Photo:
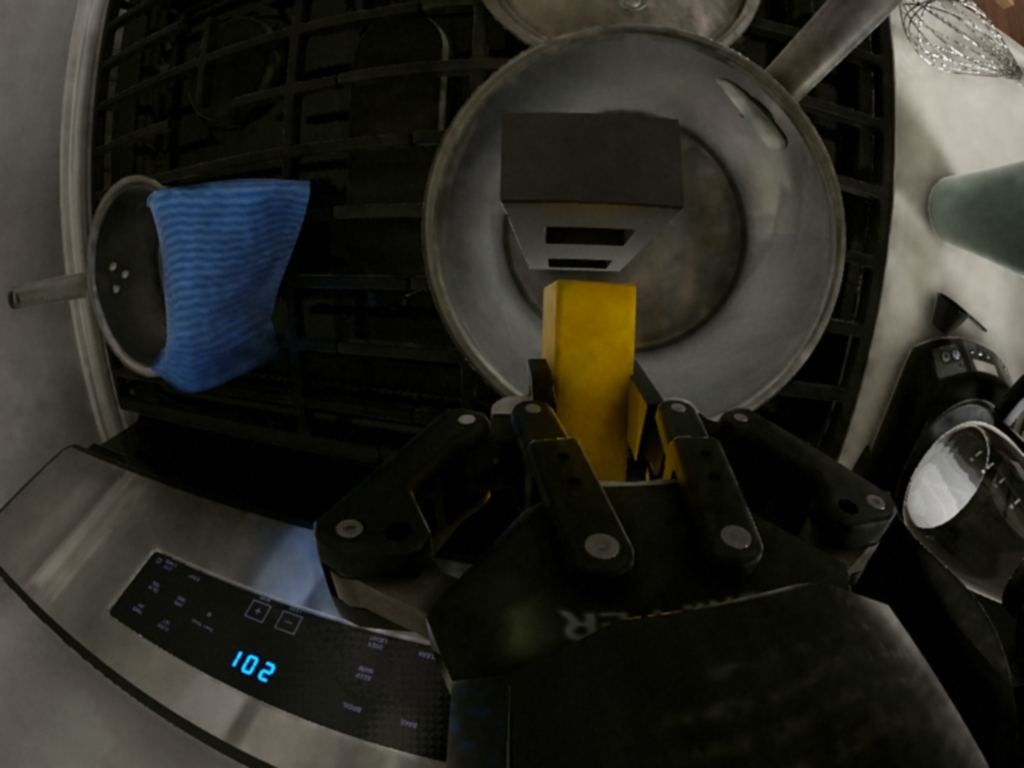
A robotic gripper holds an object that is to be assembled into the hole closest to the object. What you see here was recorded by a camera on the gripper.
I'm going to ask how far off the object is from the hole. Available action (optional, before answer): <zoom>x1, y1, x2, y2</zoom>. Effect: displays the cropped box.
<zoom>430, 160, 820, 550</zoom>
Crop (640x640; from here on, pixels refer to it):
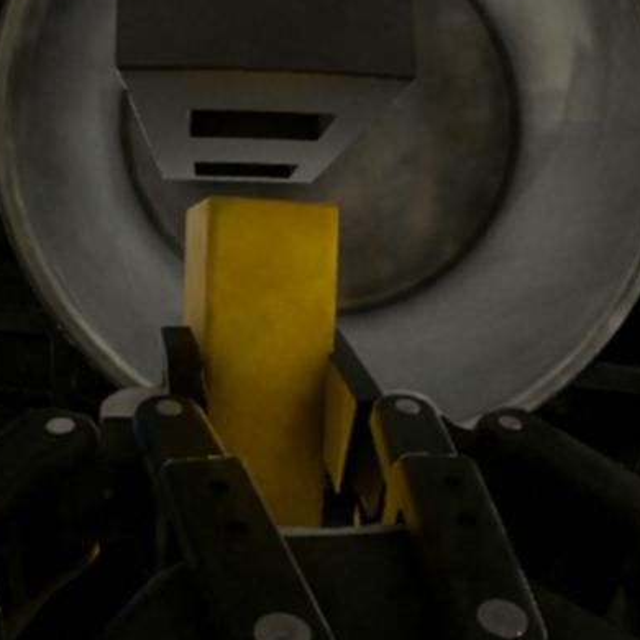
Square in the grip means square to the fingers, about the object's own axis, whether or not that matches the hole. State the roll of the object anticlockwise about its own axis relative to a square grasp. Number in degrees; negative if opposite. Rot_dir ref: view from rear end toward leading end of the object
-4.4
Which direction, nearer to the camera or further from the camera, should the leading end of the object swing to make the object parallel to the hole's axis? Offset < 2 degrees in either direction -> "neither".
neither
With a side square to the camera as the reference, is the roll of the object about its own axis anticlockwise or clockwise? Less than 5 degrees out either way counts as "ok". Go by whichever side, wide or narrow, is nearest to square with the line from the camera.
clockwise
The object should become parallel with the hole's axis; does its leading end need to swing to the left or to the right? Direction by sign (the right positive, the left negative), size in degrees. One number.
-0.6
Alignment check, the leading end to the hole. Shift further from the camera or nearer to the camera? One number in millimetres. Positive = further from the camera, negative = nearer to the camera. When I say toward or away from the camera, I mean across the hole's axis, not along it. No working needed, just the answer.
7.6
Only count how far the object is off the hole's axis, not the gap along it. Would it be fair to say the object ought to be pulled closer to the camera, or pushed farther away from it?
pushed
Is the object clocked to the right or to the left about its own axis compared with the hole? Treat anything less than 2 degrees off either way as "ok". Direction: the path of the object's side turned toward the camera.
right
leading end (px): (258, 206)
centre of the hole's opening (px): (258, 126)
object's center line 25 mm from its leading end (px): (255, 318)
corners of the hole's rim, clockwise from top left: (186, 109), (338, 114), (317, 141), (189, 137)
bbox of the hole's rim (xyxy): [186, 109, 338, 141]
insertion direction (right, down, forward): [0.02, -0.99, -0.11]
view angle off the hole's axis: 77.9 degrees
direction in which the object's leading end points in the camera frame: [0.03, -0.99, -0.10]
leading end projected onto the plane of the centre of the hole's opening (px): (259, 119)
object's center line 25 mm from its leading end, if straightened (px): (256, 318)
